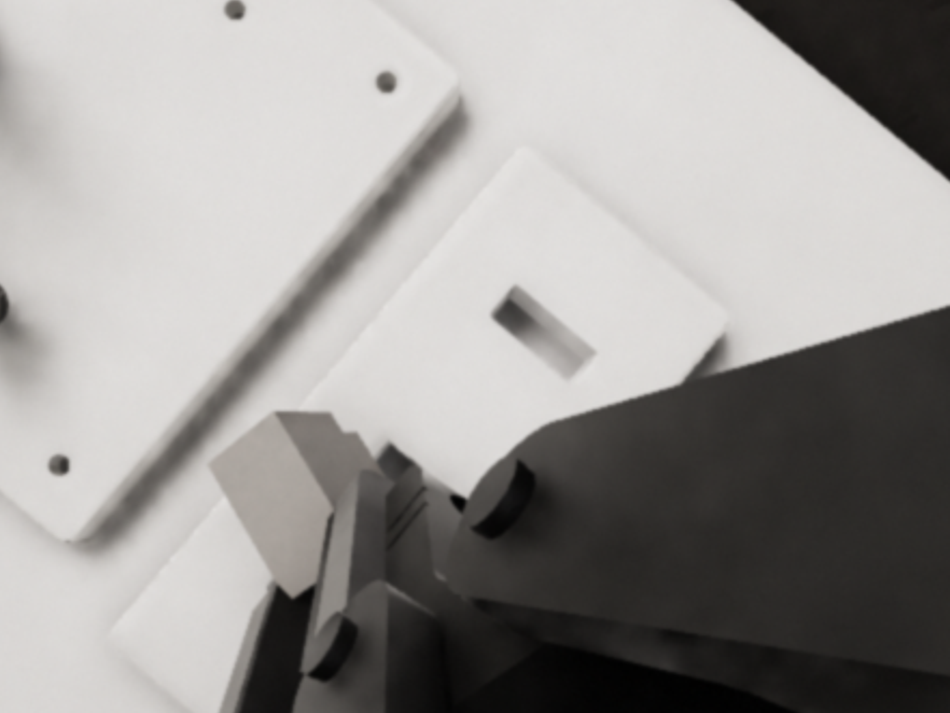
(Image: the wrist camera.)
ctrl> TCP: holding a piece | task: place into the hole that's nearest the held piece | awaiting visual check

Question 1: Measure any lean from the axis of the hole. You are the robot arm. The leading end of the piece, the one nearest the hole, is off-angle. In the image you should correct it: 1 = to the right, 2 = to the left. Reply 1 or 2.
2

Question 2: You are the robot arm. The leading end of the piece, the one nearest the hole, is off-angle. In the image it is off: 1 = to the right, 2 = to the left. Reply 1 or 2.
1

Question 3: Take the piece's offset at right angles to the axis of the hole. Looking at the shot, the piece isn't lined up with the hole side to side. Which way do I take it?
Right

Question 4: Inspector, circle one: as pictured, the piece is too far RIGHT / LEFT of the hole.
Left

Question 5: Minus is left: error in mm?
-7.4 mm

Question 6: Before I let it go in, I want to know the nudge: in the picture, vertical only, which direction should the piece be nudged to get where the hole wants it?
Down

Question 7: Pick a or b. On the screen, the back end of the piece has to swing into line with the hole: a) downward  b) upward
b

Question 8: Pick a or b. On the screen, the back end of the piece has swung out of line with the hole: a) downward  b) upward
a
